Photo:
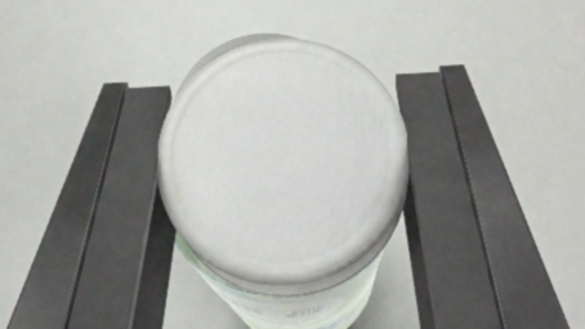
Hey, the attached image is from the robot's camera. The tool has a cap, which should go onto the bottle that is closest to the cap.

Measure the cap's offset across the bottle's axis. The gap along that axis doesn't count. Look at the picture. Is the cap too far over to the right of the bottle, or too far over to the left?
right

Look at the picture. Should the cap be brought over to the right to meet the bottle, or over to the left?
left

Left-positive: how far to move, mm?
1.9 mm

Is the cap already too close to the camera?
Yes

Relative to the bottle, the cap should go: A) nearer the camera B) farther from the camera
B
